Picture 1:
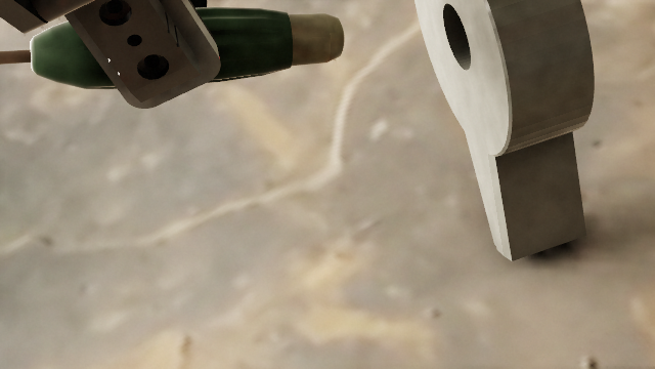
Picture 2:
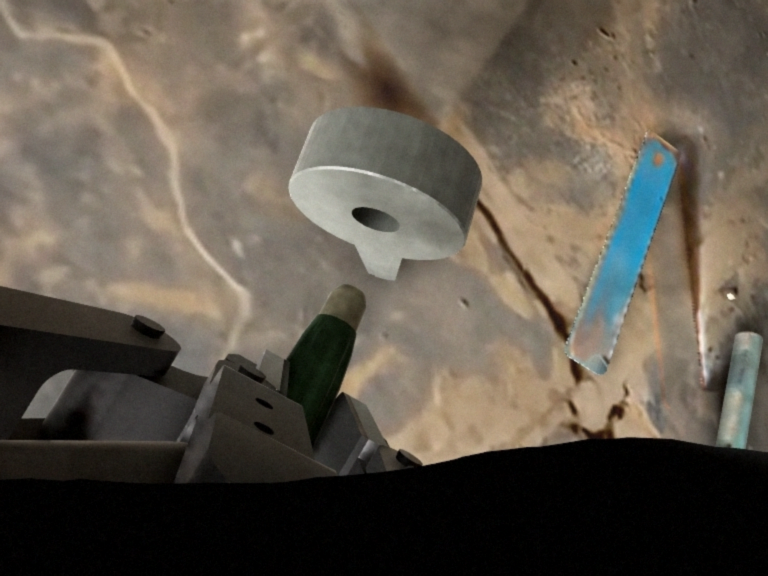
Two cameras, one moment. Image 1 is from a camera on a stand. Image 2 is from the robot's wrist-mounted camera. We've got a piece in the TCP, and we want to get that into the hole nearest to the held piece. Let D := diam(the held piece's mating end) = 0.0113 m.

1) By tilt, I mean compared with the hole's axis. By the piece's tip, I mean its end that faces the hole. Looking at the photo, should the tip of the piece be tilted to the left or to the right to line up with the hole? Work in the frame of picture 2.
To the left.
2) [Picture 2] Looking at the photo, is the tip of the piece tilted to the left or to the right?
To the right.
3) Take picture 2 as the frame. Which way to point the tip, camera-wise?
Toward the camera.
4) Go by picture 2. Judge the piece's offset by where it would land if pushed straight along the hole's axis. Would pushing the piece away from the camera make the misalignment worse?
No
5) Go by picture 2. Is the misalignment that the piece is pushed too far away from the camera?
No
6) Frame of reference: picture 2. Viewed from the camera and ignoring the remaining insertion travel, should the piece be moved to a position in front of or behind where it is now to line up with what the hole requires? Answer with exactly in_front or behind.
behind
